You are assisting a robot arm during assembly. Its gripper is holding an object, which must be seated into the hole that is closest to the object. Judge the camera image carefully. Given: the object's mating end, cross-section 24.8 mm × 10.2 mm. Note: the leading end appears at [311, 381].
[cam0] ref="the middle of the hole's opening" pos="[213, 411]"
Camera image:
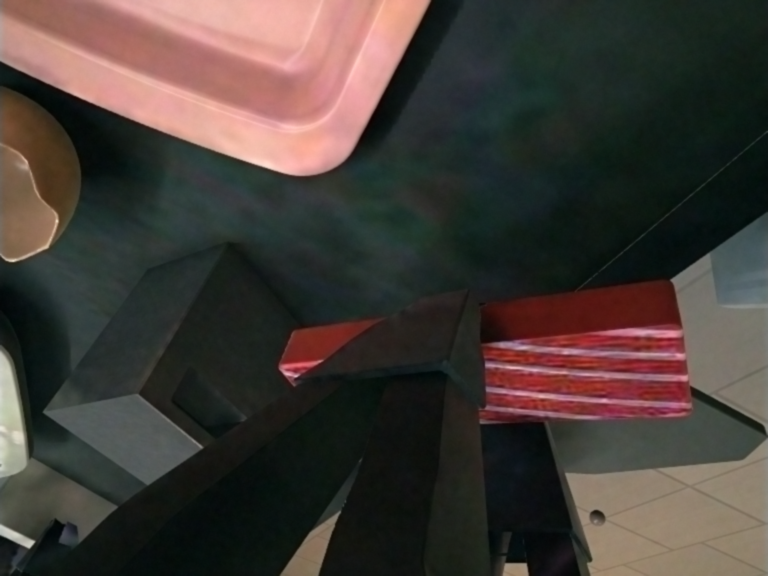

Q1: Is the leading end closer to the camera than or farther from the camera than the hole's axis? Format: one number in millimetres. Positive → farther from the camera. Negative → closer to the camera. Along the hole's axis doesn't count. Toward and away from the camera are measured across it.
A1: -3.7
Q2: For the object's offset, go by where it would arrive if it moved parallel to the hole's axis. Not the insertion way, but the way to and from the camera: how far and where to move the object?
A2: 3.7 mm farther from the camera
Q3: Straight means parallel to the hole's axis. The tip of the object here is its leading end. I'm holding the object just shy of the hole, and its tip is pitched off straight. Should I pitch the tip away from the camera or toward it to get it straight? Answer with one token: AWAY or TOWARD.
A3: AWAY
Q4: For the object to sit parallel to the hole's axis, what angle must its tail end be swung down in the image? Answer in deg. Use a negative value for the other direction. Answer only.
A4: -4
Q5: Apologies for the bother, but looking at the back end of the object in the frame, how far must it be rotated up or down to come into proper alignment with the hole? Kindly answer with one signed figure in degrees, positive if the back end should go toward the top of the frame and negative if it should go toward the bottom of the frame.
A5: +4°
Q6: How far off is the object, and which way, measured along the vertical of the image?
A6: 3.2 mm toward the top
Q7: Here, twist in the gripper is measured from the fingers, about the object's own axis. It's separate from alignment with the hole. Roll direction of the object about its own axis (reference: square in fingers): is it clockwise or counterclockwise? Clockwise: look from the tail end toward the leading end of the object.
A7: Counterclockwise
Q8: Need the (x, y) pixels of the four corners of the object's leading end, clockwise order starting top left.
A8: [291, 328], [342, 394], [330, 430], [274, 366]
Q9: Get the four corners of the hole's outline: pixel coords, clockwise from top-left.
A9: [189, 364], [250, 420], [235, 455], [169, 400]
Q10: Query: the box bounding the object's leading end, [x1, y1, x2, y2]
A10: [274, 328, 342, 430]
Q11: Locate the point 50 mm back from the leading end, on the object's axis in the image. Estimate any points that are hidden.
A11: [535, 362]
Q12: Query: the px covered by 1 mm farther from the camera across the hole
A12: 2.9
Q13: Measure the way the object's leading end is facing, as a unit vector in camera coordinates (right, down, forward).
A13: [-0.89, 0.14, 0.44]
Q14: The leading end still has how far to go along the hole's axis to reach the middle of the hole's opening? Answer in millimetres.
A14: 34.8 mm
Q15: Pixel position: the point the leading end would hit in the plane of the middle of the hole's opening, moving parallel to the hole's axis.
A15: [200, 400]
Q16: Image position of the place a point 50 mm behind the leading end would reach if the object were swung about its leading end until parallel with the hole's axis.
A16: [530, 343]
